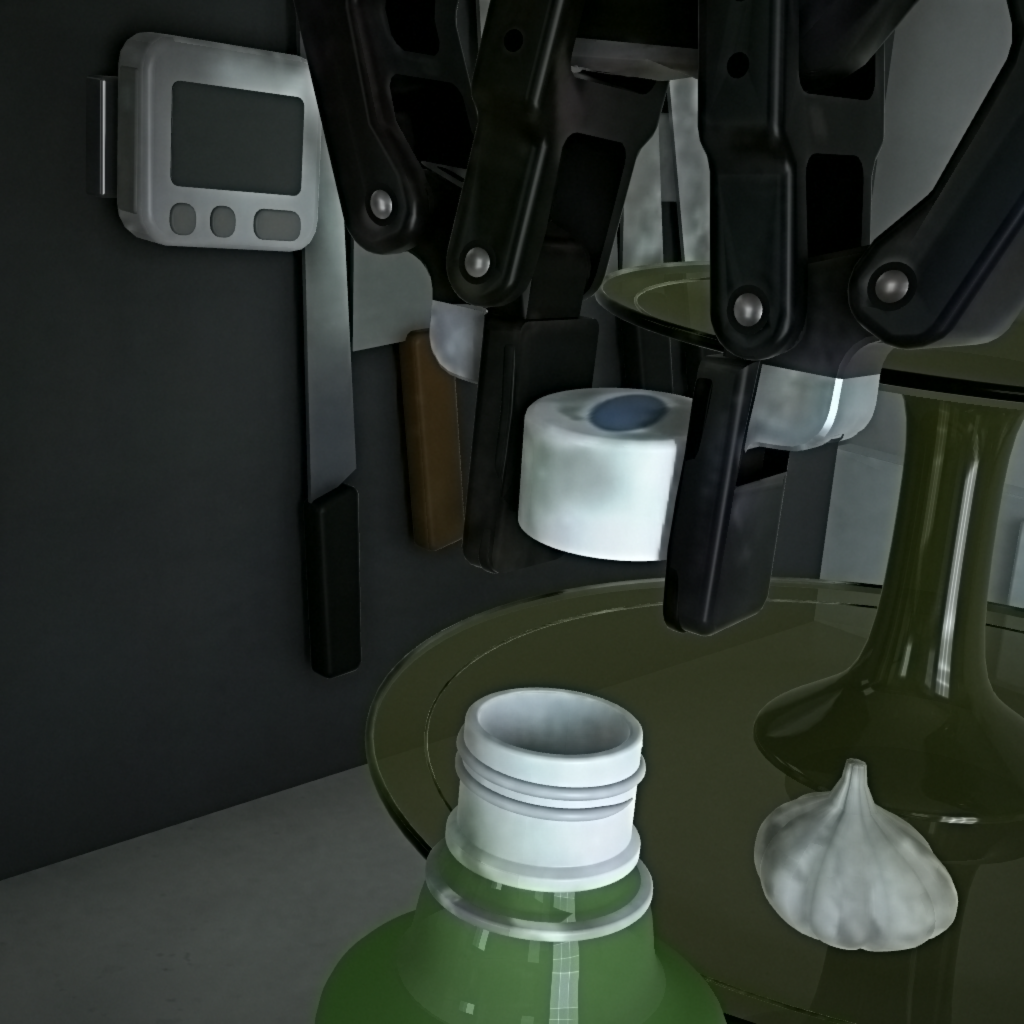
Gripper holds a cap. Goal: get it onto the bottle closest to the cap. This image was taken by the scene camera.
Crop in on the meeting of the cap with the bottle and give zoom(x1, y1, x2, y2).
zoom(270, 320, 880, 930)
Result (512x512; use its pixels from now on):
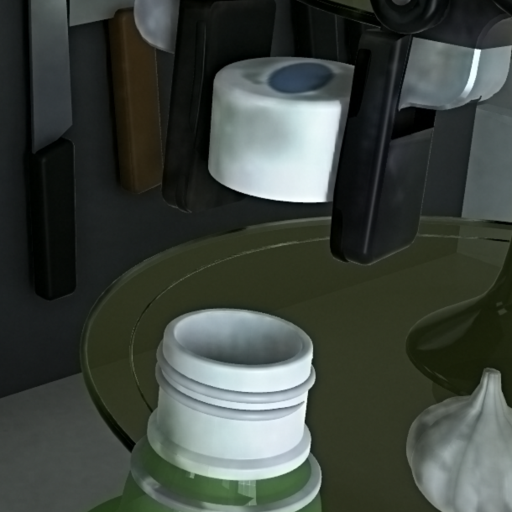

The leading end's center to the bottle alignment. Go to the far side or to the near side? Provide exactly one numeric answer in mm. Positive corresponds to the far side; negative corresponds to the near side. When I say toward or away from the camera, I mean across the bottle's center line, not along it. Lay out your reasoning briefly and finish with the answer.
Leading end at [294, 171], bottle at [238, 336]
Gap along the axis ≈ 27.2 mm
Pushed straight on, it lands at [279, 317]
Its miss has a component of 22.9 px to the far side
Scale that way ≈ 2.2 px/mm
Offset = 22.9 / 2.2 = 10.4 mm
Answer: -10.4

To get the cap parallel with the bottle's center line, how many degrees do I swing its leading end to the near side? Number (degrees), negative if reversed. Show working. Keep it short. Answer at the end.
Leading end at [294, 171]
10 mm back along its center line: [298, 116]
If it were straight, that would be at [299, 115]
The difference has a component of 0.9 px to the near side
At about 1.38 px/mm, that's 0.9 / 1.38 = 0.7 mm
Its back end leans asin(0.7 / 10) = 4° that way, so its leading end points to the far side
Answer: 4

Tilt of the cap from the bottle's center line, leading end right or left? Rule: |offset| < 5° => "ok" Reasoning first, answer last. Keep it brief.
Leading end at [294, 171]
10 mm back along its center line: [298, 116]
If it were straight, that would be at [299, 115]
The difference has a component of 1.8 px left
At about 5.85 px/mm, that's 1.8 / 5.85 = 0.3 mm
Its back end leans asin(0.3 / 10) = 2° that way, so its leading end points right
Answer: ok

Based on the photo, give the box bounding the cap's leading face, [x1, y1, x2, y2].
[208, 144, 381, 202]

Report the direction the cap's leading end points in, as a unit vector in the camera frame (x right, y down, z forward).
[-0.04, 0.94, 0.33]

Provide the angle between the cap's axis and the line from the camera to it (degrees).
70°
